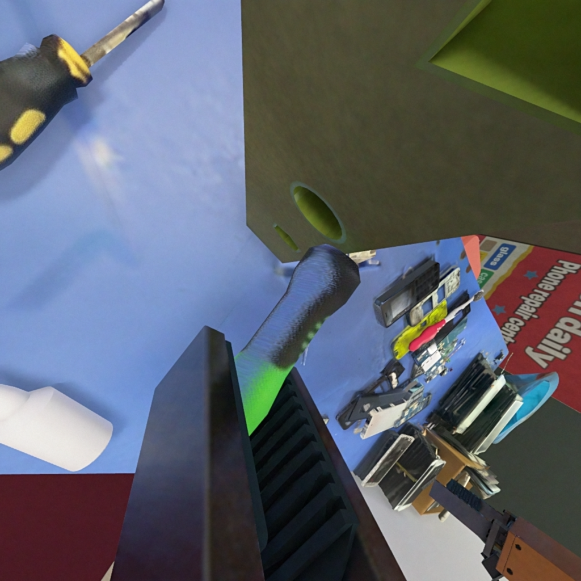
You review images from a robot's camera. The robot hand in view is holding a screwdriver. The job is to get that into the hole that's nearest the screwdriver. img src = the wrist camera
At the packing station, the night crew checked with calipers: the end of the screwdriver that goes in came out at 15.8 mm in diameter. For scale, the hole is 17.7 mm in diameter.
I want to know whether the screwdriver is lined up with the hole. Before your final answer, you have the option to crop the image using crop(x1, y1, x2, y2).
crop(140, 120, 470, 450)
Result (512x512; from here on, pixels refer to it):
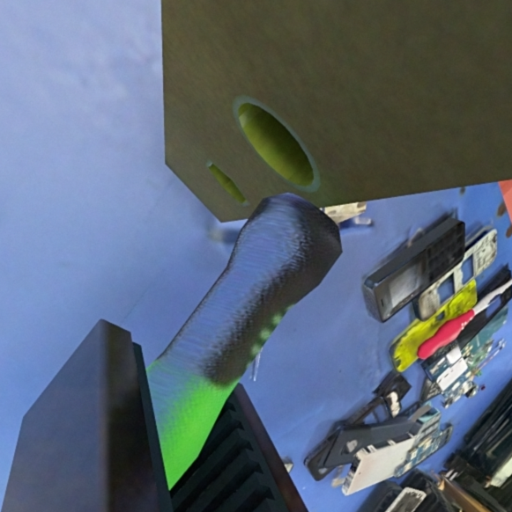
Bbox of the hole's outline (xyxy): [238, 102, 313, 186]

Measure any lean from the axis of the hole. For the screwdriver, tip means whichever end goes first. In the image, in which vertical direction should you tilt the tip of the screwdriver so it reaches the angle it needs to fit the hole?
Down
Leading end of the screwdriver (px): (311, 212)
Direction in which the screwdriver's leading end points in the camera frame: [0.58, -0.81, -0.01]
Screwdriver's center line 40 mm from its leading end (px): (173, 406)
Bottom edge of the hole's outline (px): (310, 185)
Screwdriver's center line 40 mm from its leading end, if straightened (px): (137, 384)
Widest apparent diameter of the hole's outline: 107 px
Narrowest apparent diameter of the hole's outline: 37 px

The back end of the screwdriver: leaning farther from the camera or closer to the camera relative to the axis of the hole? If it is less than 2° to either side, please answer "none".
Farther

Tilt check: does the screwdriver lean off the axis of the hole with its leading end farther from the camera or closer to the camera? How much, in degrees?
Closer, 4°

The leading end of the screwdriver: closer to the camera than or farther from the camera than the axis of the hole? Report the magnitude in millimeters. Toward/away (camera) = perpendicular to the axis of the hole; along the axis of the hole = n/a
Closer, 1.6 mm

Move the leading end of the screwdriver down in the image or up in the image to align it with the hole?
Up

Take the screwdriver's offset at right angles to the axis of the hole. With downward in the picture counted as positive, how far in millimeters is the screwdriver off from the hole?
+12.2 mm
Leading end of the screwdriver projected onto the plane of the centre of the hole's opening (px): (326, 196)
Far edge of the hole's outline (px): (266, 161)
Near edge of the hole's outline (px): (286, 127)
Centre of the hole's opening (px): (274, 147)
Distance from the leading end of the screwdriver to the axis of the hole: 12.3 mm
